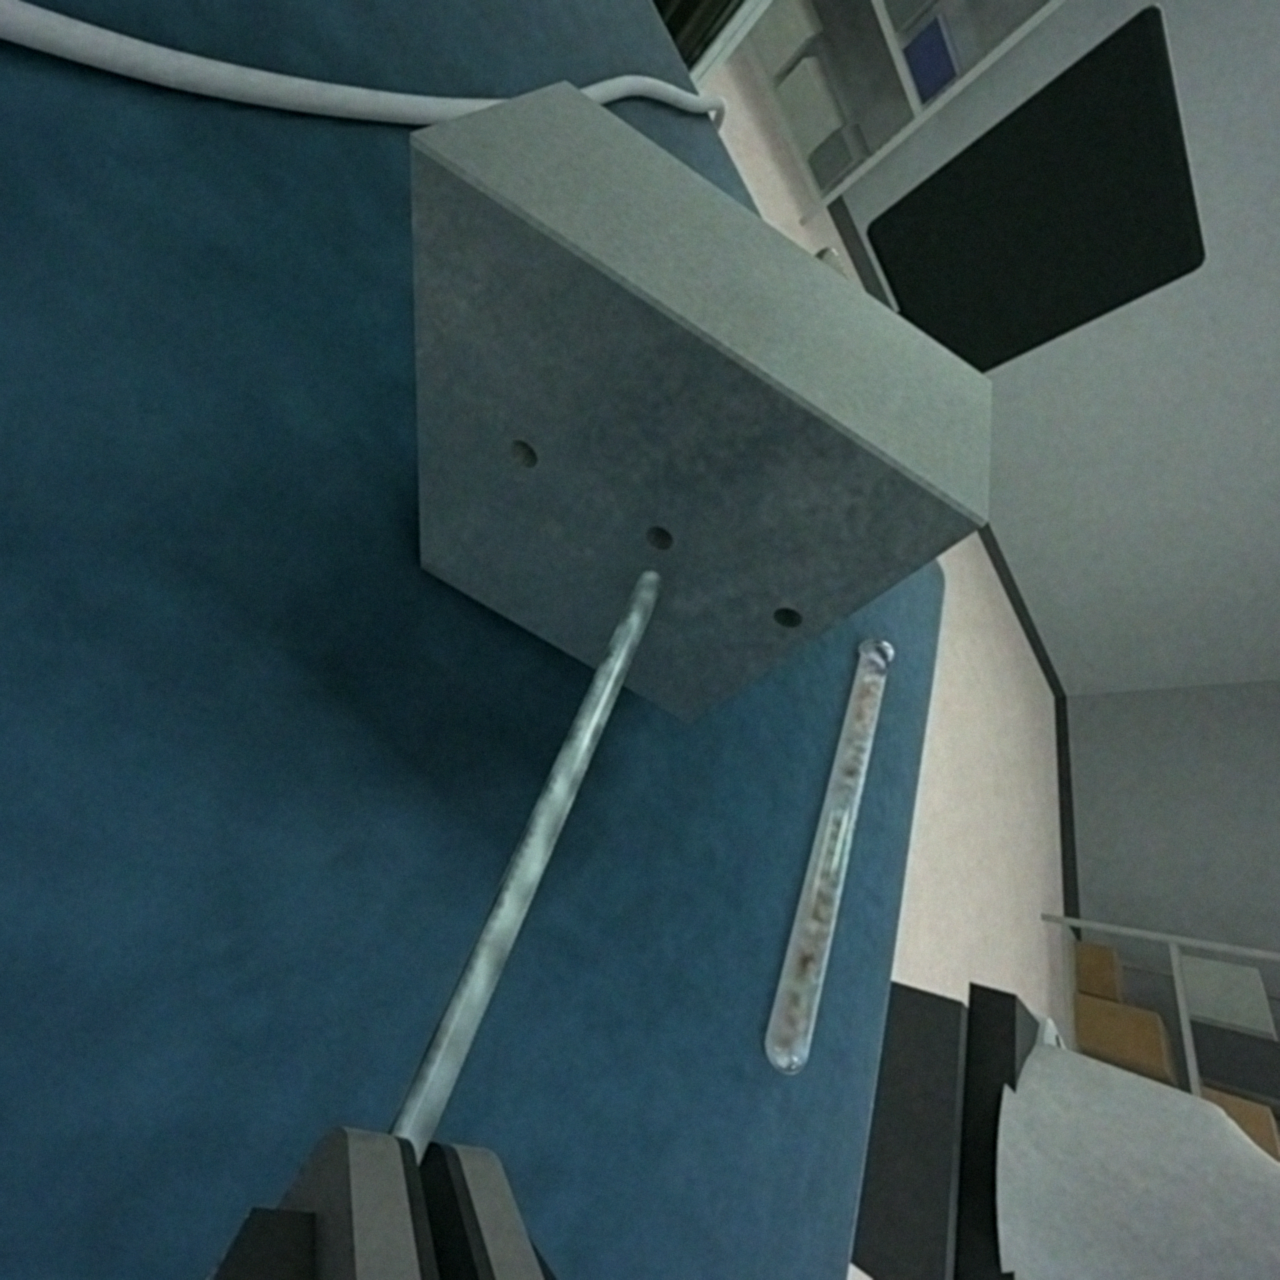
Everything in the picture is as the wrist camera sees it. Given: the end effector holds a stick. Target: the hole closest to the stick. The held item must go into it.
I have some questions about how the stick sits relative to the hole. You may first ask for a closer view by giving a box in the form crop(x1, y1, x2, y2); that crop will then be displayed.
crop(490, 480, 750, 740)
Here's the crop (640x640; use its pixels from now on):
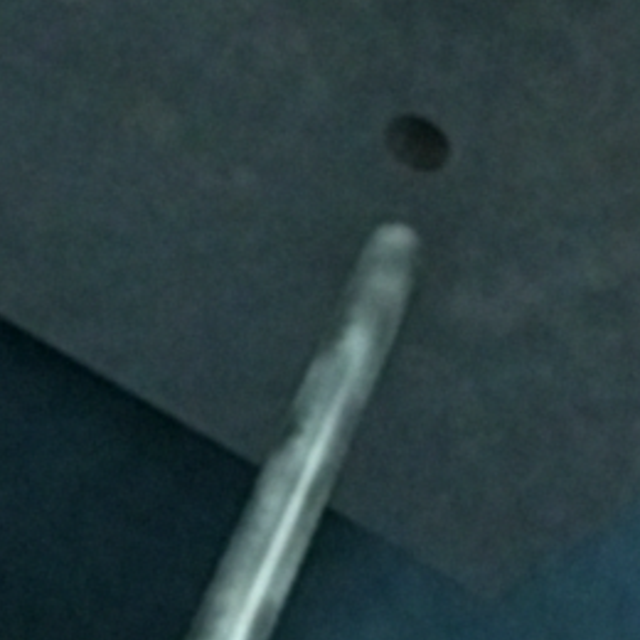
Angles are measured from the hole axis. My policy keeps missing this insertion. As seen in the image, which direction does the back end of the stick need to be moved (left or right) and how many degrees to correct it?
Left, 3.9 degrees
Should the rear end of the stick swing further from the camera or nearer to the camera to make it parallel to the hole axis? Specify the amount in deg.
nearer, 0.7 deg
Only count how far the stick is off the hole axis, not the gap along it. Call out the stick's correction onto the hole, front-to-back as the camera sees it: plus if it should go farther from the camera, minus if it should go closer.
-1.4 mm
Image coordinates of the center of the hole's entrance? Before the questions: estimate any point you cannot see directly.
(417, 143)
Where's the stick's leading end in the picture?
(402, 237)
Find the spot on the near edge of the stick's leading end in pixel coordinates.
(412, 221)
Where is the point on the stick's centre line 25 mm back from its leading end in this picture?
(276, 526)
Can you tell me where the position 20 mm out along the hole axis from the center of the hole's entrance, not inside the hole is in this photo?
(307, 336)
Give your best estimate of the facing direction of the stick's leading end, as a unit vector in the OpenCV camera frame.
[0.33, -0.79, 0.52]
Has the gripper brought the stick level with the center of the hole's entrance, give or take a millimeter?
no
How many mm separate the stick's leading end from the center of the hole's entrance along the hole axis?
7.5 mm
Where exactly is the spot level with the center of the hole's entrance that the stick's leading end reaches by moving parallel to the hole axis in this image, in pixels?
(439, 170)
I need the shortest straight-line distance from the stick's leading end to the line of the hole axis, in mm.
2.8 mm
